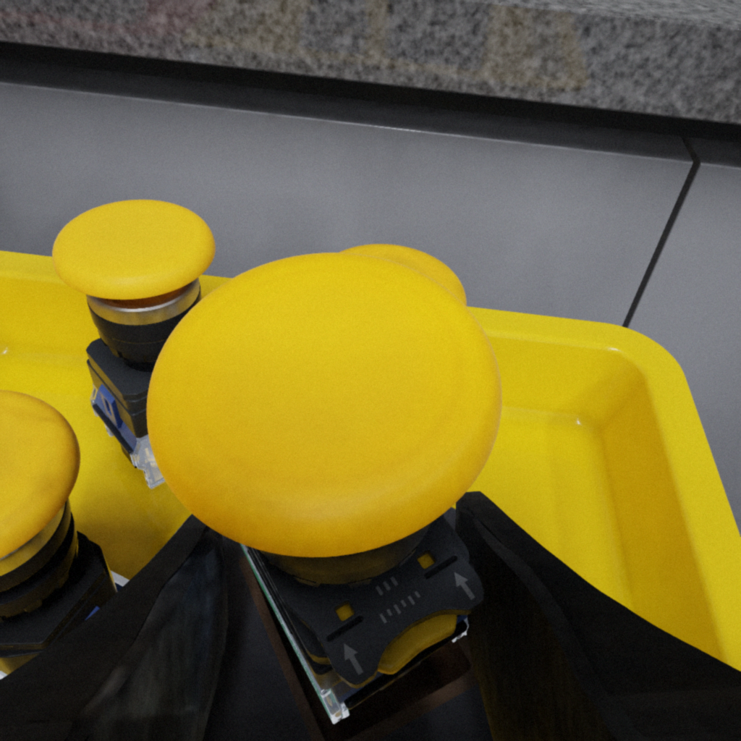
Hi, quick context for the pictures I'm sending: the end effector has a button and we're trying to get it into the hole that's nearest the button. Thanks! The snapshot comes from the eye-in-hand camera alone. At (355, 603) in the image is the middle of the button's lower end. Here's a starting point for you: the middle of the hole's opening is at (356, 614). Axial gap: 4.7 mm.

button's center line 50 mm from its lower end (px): (337, 478)
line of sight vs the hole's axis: 25 degrees
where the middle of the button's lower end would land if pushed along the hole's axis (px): (354, 614)
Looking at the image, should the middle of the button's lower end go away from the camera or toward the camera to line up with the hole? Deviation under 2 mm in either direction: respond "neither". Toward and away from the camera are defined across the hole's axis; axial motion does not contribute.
neither
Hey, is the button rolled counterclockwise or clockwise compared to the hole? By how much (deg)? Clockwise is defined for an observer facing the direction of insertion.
counterclockwise, 4 degrees
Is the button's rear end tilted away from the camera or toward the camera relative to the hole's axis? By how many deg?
toward, 9 degrees
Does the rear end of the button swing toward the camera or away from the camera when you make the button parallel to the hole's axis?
away
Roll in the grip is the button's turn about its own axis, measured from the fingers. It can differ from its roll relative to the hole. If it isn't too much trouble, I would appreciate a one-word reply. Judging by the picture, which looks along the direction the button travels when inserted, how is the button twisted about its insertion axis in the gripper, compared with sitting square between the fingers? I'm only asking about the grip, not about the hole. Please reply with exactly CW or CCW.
CCW
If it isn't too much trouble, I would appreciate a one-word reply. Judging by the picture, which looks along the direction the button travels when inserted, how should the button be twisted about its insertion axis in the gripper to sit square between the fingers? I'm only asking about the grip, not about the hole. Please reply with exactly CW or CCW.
CW
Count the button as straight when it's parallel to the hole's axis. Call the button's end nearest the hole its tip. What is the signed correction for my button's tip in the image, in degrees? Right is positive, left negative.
-5°
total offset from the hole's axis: 0 mm
